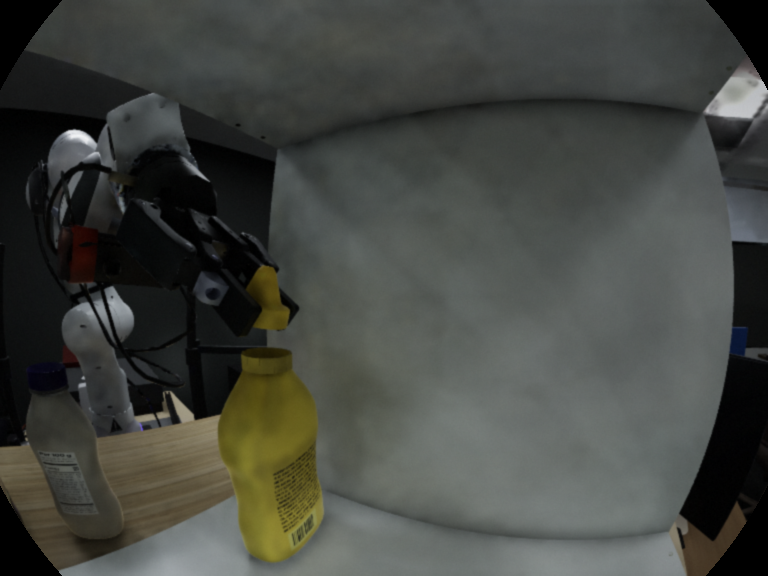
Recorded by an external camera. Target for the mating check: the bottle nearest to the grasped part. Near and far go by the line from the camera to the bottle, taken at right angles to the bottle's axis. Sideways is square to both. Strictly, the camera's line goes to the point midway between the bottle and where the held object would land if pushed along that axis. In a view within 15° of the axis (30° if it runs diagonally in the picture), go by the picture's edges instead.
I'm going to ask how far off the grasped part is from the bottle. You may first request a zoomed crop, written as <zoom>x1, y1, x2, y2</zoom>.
<zoom>180, 220, 340, 380</zoom>
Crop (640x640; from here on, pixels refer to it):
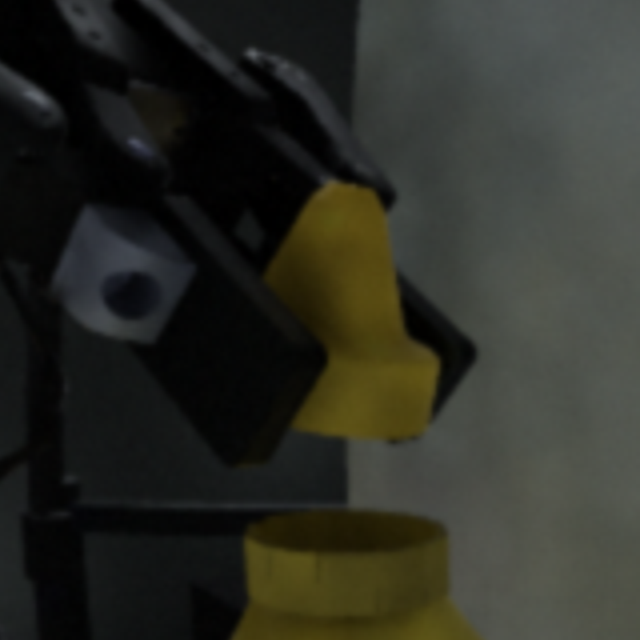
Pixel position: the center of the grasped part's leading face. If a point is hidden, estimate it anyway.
(311,405)
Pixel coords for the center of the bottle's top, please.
(346,529)
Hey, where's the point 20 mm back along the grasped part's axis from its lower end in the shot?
(333,281)
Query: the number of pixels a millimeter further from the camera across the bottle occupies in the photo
1.4
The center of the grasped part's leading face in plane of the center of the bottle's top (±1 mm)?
No
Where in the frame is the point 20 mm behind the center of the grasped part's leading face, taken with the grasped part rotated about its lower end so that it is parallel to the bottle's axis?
(312,278)
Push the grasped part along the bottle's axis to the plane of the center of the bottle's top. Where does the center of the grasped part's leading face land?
(314,521)
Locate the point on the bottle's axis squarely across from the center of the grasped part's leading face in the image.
(343,410)
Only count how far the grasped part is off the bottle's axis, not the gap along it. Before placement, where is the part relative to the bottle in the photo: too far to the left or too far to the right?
It's too far to the left.
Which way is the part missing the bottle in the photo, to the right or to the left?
It's missing it to the left.
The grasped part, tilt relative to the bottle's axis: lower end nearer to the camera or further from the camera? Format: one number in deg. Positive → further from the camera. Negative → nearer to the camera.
5
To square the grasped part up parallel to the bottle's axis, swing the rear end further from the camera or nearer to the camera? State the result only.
Further
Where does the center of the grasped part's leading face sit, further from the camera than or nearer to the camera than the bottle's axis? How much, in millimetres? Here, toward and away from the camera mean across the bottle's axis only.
Can't tell exactly from this view: probably between 1 mm further and 14 mm further. A closer look or another angle would help.
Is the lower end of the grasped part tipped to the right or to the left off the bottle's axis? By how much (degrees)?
10° left
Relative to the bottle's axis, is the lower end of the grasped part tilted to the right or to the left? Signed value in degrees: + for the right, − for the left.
-10
